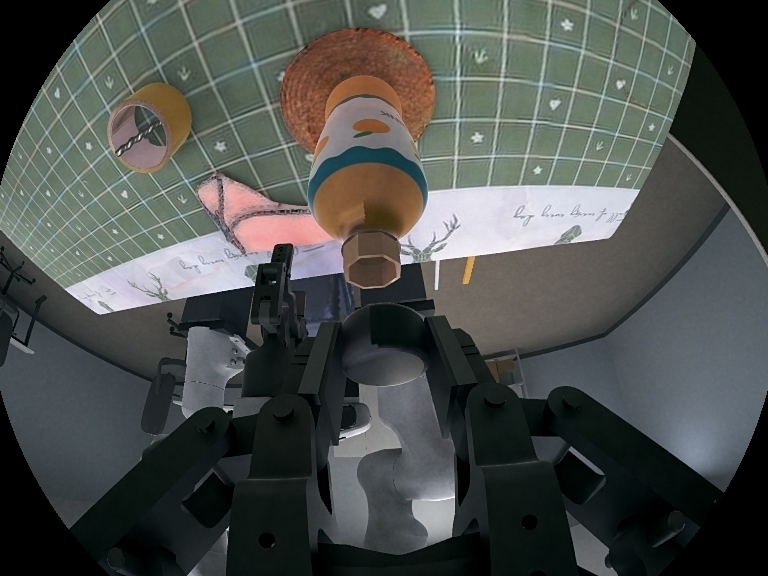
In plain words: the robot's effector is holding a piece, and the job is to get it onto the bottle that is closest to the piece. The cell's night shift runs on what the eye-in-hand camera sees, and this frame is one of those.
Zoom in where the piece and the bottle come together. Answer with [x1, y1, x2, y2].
[310, 240, 500, 430]
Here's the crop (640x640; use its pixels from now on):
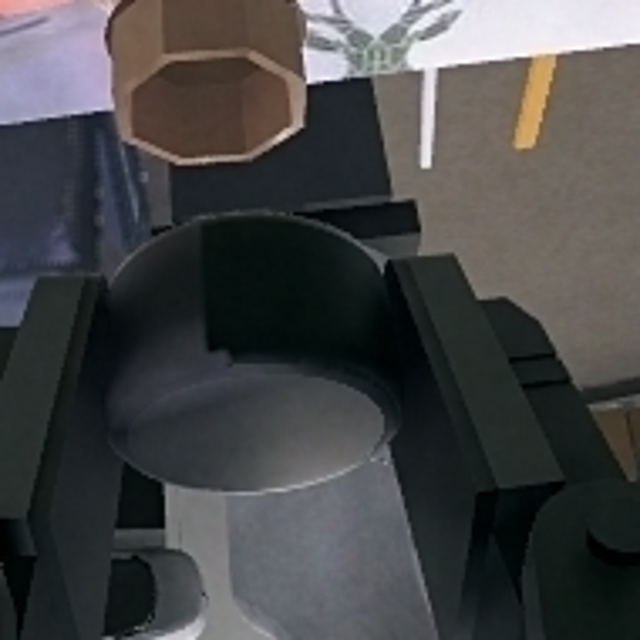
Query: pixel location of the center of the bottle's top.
(209, 112)
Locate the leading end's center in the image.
(245, 294)
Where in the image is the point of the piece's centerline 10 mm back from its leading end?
(251, 373)
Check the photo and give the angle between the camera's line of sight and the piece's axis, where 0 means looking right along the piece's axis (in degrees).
53
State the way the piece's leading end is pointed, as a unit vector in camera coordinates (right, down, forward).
[-0.06, -0.71, 0.70]
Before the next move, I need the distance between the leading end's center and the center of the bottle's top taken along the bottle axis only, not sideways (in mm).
24.3
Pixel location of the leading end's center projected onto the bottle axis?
(221, 296)
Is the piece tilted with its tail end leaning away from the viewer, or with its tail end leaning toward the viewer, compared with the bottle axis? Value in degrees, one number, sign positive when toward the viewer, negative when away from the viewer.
13
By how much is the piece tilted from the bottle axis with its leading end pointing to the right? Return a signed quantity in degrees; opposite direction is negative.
1
